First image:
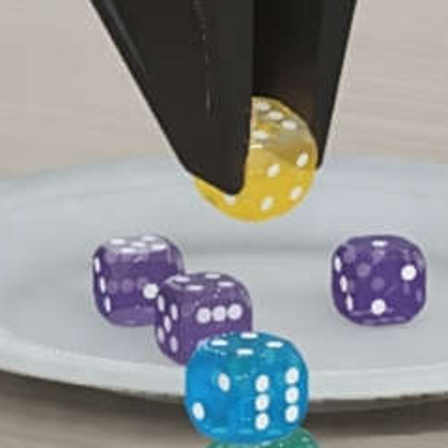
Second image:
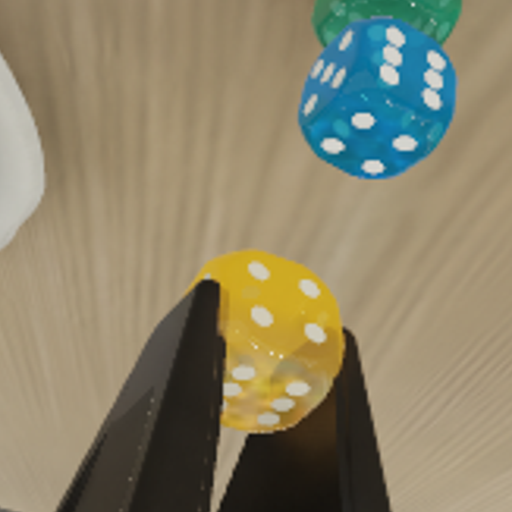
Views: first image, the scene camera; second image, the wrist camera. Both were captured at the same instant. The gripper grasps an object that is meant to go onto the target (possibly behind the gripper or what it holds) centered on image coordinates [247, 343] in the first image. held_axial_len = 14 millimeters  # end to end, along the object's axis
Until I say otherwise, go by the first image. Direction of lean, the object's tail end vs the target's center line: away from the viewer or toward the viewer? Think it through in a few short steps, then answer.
If it were straight, the object would be seen about 75° from end-on
It's seen about 58° from end-on
Its tail end leans 75 - 58 = 17° toward the viewer, so its leading end points away from the viewer
Final answer: Toward
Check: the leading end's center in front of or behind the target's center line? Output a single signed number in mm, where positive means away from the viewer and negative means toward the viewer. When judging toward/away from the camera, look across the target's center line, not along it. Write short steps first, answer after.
The first image: leading end at [246, 198], target at [247, 343]
The second image: leading end at [250, 291], target at [368, 144]
Let g be the gap along the axis, d the offset away from the first image's camera, and s the offset to the right in the first image
s ≈ -0.4 mm
In the first image it looks 22.1 mm out along the axis: 0.96 g + 0.29 d = 22.1
In the second image it looks -10.2 mm across the axis (right is positive): -0.95 d - 0.31 s = -10.2
Solving: g = 19.7 mm, d = 10.9 mm
Final answer: +10.9
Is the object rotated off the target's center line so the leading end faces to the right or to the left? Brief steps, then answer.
Leading end at [246, 198]
10 mm back along its center line: [257, 142]
If it were straight, that would be at [247, 134]
The difference has a component of 9.7 px to the right
At about 6.64 px/mm, that's 9.7 / 6.64 = 1.5 mm
Its tail end leans asin(1.5 / 10) = 9° that way, so its leading end points to the left
Final answer: Left
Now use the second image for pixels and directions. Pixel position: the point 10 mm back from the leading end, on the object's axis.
[254, 364]
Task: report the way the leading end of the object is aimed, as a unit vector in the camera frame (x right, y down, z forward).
[0.01, -0.72, 0.70]
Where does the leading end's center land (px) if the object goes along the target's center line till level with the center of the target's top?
[282, 153]
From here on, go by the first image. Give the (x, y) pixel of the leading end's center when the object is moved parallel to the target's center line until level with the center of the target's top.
[245, 323]
